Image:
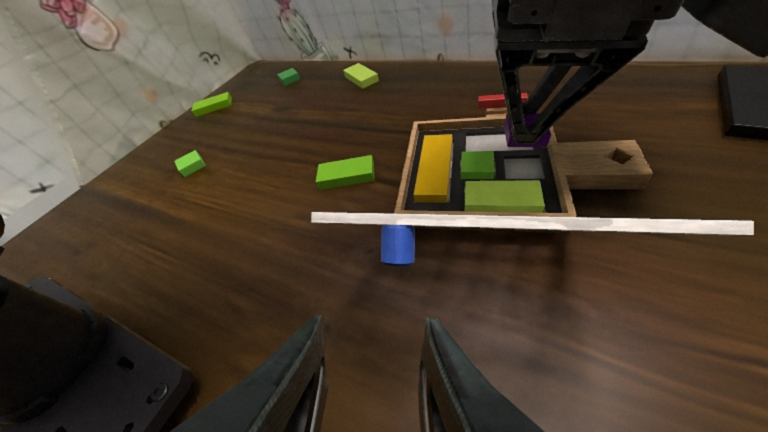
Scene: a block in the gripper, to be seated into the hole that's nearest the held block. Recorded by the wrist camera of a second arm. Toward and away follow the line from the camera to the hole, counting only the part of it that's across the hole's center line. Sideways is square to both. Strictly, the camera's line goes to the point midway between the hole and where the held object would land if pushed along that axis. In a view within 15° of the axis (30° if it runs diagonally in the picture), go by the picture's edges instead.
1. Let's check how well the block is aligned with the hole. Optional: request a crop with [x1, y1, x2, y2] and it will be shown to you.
[470, 90, 570, 190]
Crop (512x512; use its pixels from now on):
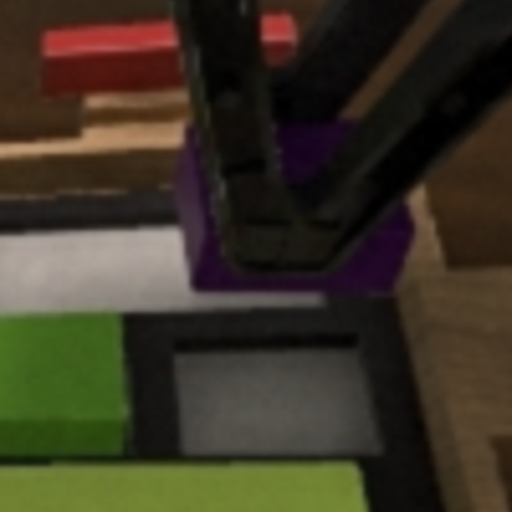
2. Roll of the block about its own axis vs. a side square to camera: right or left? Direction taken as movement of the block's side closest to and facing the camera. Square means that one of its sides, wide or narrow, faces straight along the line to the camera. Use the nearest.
right
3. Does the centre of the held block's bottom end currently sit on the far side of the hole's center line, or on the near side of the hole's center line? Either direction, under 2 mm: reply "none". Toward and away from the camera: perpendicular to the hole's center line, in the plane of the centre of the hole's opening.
near side
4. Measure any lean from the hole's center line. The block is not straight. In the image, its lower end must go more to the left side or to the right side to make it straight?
right
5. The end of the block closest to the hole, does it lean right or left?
It leans left.
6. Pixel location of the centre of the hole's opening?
(272, 392)
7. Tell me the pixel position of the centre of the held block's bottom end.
(277, 236)
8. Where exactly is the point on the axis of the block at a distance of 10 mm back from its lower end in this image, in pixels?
(295, 178)
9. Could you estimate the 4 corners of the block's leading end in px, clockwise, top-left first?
(171, 182), (360, 181), (394, 296), (190, 295)
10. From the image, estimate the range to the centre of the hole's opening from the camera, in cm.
28.7 cm
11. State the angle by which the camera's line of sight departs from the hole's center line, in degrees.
49°
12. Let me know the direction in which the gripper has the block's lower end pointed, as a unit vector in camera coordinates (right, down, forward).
[0.11, 0.63, 0.77]
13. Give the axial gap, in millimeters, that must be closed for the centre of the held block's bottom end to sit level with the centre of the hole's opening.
35 mm
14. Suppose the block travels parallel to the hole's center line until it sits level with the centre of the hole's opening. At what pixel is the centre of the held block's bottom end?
(244, 416)
